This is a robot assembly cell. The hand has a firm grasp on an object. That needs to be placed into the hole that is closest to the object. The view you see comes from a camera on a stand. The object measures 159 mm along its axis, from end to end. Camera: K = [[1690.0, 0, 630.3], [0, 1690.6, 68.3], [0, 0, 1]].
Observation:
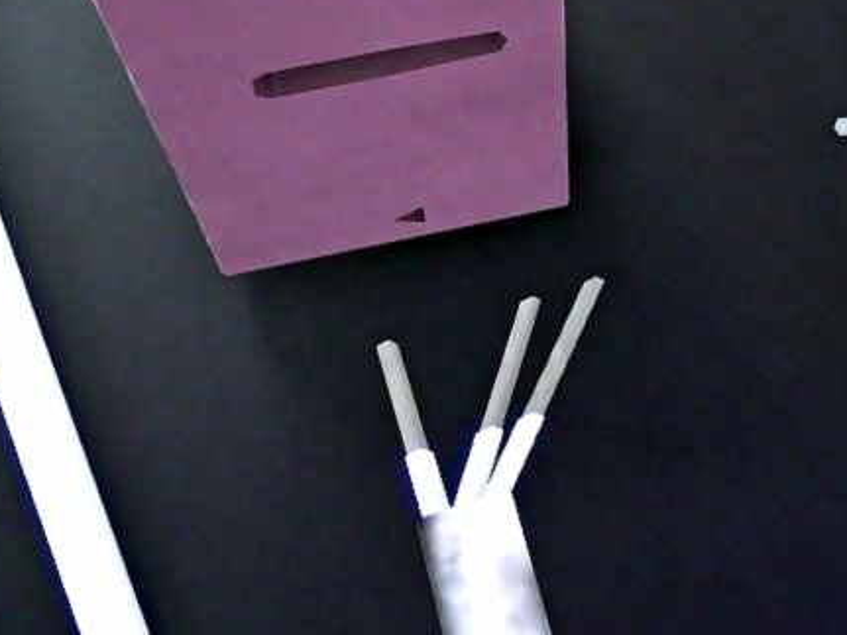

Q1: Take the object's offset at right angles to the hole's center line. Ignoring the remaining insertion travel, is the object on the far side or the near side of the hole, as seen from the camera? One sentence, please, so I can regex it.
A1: It is on the far side.
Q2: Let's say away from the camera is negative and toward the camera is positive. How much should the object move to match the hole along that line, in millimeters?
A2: +9.8 mm
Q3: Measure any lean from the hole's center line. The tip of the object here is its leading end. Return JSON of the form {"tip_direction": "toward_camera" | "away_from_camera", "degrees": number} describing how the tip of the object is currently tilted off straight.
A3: {"tip_direction": "away_from_camera", "degrees": 13}
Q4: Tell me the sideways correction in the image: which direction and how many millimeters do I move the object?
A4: Left, 5.7 mm
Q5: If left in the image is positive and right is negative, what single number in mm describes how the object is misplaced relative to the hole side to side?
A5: -5.7 mm
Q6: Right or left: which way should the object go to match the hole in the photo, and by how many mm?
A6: Left, 5.7 mm
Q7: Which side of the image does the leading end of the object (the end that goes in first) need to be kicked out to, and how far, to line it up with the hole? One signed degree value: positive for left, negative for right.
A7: -5°
